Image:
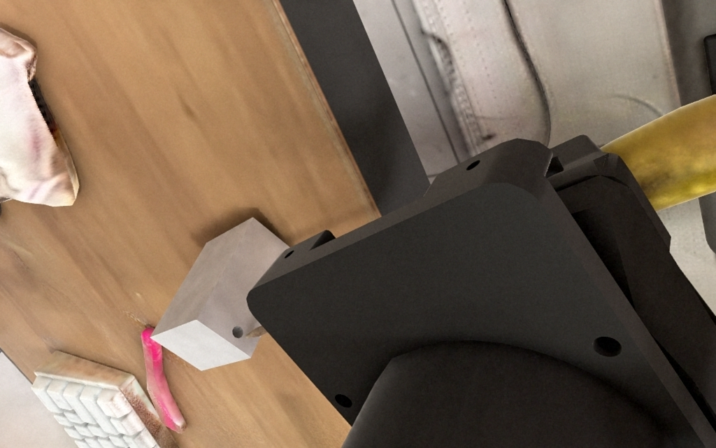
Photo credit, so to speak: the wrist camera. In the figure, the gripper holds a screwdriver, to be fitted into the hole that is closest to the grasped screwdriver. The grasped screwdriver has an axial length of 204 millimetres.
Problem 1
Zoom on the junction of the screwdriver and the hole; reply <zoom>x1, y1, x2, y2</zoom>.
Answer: <zoom>220, 290, 320, 390</zoom>
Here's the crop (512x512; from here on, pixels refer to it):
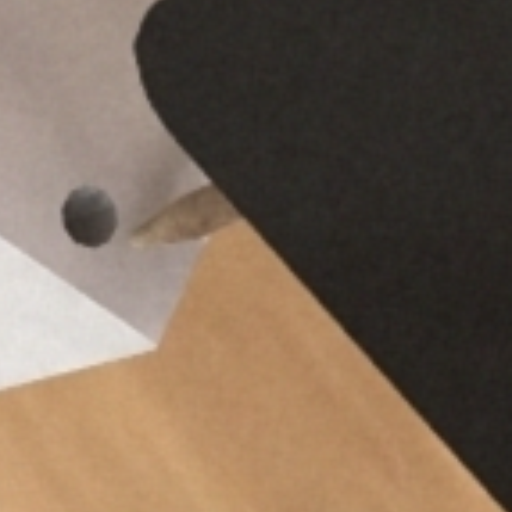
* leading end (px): [137, 240]
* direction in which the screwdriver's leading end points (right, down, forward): [-0.73, 0.37, 0.57]
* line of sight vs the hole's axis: 33°
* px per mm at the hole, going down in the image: 11.7
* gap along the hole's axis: 0.2 mm
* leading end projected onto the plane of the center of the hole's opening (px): [136, 240]
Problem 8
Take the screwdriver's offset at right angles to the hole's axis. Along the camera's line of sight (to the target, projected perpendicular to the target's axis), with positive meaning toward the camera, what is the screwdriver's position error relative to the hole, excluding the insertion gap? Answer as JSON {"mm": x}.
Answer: {"mm": -3.8}
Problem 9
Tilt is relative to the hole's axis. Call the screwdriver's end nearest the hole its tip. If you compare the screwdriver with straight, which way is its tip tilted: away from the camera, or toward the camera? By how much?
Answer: Toward the camera, 8 degrees
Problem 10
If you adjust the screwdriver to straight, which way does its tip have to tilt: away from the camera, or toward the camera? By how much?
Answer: Away from the camera, 8 degrees
